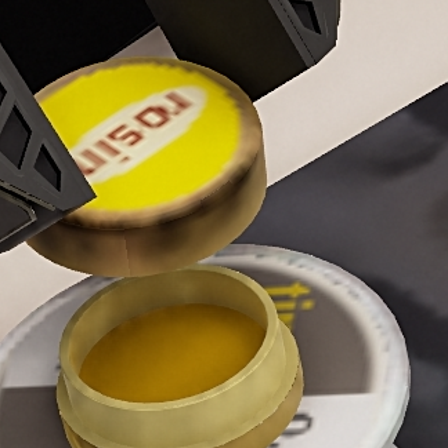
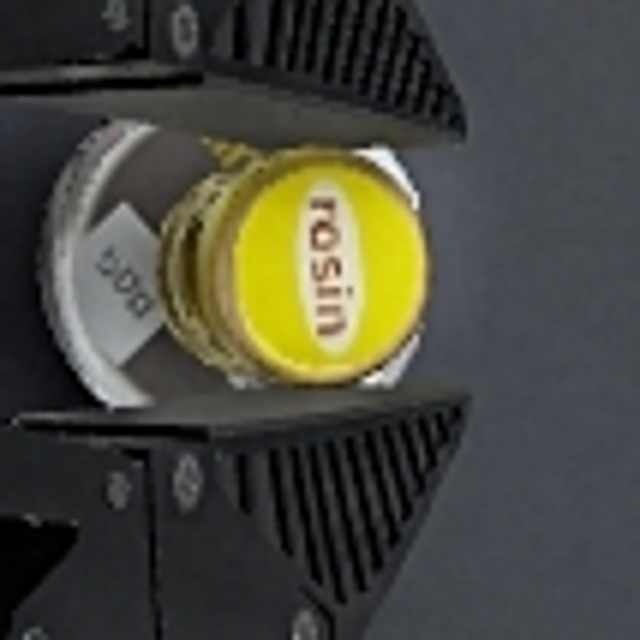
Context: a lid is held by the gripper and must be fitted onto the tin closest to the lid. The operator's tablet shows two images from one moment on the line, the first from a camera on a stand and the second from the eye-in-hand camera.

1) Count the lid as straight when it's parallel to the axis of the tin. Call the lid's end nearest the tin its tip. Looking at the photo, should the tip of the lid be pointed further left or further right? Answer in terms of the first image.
It should be pointed further right.
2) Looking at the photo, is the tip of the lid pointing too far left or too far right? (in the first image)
It's pointing too far left.
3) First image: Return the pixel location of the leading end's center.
x=137, y=187
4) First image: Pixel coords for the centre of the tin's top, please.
x=167, y=334
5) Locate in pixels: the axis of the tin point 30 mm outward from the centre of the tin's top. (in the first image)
x=120, y=136
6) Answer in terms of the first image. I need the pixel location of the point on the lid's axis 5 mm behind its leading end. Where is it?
x=132, y=155
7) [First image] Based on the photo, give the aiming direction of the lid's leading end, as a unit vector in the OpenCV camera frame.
[0.13, 0.68, 0.73]
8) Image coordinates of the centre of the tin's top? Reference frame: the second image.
x=269, y=271
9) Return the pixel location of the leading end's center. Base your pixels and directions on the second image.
x=306, y=267
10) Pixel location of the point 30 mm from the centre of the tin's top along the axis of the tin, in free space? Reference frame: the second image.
x=323, y=274
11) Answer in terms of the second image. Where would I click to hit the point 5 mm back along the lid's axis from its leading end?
x=319, y=267
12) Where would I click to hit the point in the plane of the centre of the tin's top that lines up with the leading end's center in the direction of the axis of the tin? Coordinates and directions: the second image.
x=268, y=266
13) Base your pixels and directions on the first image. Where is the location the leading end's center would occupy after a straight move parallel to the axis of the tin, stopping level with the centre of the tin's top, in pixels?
x=171, y=330
